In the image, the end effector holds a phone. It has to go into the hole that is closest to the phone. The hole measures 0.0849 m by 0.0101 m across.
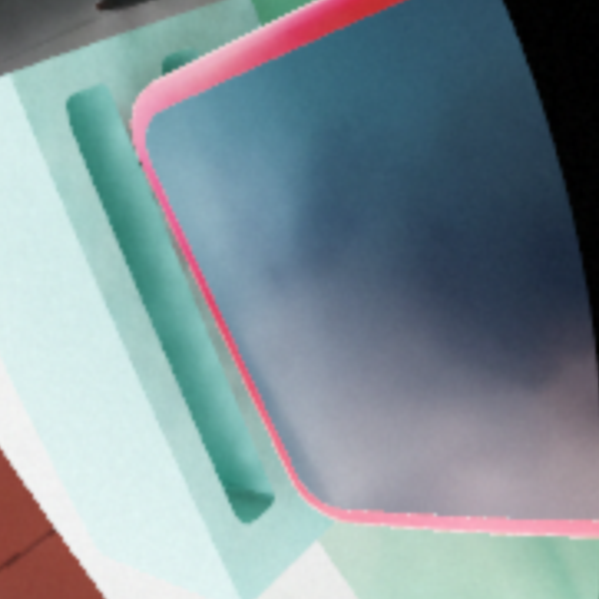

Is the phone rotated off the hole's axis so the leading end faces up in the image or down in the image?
Down
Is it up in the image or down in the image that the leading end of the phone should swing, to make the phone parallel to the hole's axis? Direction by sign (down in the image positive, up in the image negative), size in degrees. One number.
-6
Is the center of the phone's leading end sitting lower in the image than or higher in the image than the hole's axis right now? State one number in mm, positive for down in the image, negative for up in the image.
-1
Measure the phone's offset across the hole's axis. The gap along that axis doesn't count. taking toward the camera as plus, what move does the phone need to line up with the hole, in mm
+7 mm
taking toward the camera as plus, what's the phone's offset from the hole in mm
-7 mm
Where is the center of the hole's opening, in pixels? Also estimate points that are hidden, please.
[177, 321]
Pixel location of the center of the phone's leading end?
[228, 318]
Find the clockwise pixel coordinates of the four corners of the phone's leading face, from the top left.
[121, 132], [154, 117], [320, 477], [296, 502]
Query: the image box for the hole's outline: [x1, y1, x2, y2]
[73, 89, 269, 523]
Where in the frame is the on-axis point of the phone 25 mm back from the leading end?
[335, 303]
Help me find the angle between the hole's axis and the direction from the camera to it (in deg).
38
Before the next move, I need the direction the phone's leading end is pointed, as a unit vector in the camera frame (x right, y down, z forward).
[-0.62, 0.19, 0.76]
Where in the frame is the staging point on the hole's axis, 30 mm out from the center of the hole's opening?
[303, 322]
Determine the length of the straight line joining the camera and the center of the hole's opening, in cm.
14.6 cm
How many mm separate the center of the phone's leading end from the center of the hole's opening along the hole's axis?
5 mm
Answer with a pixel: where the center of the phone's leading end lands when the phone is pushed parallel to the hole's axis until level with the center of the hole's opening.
[209, 318]
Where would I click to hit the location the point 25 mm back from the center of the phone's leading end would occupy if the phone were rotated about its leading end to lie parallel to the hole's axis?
[336, 318]
